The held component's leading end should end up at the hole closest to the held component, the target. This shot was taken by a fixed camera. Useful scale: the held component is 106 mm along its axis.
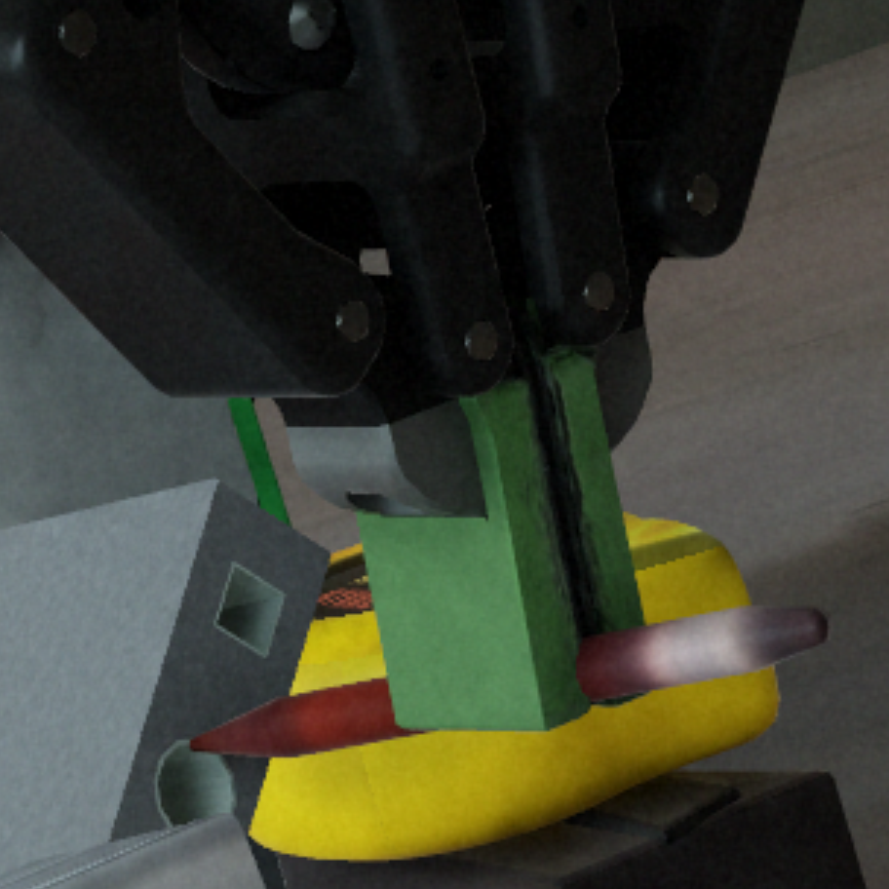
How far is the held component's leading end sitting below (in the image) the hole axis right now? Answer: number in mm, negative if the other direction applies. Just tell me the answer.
-5
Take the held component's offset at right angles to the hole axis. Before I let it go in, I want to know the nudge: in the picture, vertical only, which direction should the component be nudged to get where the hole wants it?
Down
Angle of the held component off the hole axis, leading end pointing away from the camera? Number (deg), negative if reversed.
+1
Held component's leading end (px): x=191, y=745
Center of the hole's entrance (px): x=195, y=791
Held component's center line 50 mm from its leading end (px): x=476, y=691
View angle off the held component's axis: 40°
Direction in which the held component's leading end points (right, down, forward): [-0.65, 0.11, 0.75]
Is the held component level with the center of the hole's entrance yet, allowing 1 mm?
Yes
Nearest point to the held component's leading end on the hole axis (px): x=196, y=791
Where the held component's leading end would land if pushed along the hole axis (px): x=191, y=745
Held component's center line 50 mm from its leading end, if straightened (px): x=480, y=687
